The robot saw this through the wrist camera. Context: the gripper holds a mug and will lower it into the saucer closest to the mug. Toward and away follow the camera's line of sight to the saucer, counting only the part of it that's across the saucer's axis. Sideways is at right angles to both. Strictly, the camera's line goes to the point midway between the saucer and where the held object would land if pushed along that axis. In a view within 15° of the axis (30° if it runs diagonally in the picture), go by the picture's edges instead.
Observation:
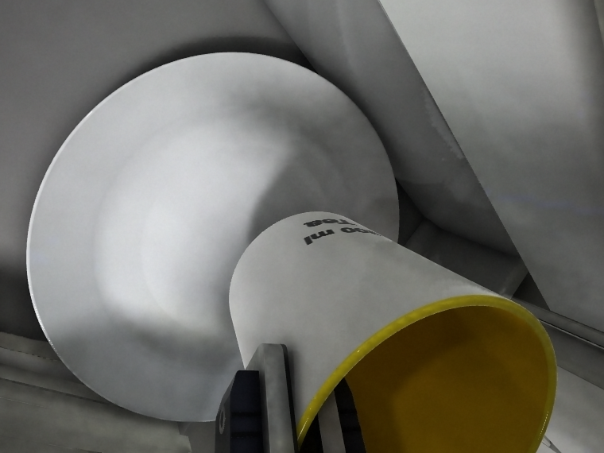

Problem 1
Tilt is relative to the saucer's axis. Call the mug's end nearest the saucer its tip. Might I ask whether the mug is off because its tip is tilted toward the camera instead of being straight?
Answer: No

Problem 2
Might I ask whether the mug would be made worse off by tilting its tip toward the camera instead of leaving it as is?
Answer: No

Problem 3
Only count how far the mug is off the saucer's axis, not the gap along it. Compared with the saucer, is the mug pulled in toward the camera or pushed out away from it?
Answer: Pushed out

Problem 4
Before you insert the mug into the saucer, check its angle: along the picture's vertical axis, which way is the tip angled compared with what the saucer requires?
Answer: Up

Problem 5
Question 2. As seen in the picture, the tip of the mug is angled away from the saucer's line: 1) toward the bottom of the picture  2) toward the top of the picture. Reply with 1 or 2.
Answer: 2

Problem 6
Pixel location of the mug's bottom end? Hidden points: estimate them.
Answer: [309, 288]

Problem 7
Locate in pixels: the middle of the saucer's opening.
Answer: [260, 254]

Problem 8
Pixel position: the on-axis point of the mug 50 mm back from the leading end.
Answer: [355, 345]

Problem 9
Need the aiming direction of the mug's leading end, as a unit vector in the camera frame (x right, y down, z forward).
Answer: [-0.33, -0.25, 0.91]

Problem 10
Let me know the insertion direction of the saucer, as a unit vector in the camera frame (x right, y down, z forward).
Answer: [-0.48, -0.23, 0.85]

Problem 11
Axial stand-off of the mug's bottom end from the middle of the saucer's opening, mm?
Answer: 20 mm

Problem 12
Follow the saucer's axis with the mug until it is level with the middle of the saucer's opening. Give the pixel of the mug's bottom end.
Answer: [292, 274]

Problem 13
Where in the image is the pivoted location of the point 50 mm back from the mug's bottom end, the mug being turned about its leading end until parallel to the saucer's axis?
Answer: [374, 339]
